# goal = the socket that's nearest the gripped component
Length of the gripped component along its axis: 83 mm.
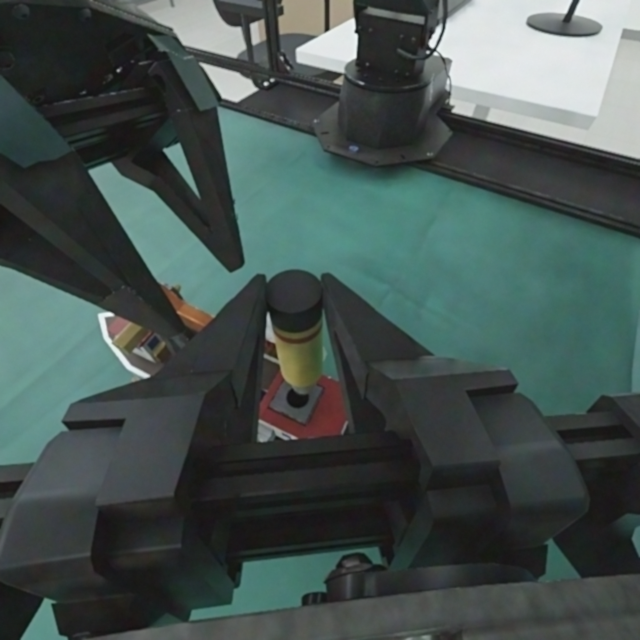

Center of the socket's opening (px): (297, 397)
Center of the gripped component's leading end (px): (304, 385)
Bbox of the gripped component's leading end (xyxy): [293, 375, 315, 395]
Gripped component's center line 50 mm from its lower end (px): (298, 337)
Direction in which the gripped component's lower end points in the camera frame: [0.01, 0.59, 0.81]
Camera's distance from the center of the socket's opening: 21.6 cm
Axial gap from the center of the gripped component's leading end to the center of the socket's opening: 22.8 mm
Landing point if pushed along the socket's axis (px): (305, 399)

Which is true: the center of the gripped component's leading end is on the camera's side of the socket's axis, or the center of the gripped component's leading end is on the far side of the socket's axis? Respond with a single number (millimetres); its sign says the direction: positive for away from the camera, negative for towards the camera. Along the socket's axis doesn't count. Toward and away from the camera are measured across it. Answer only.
-2.3

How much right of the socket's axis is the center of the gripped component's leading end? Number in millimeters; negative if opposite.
4.9

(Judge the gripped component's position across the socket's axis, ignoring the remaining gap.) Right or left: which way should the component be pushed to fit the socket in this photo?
It should be pushed to the left.

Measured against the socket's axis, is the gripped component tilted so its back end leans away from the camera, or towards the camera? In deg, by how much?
Away, 2 deg

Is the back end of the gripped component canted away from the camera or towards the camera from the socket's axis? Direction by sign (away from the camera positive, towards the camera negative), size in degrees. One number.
2
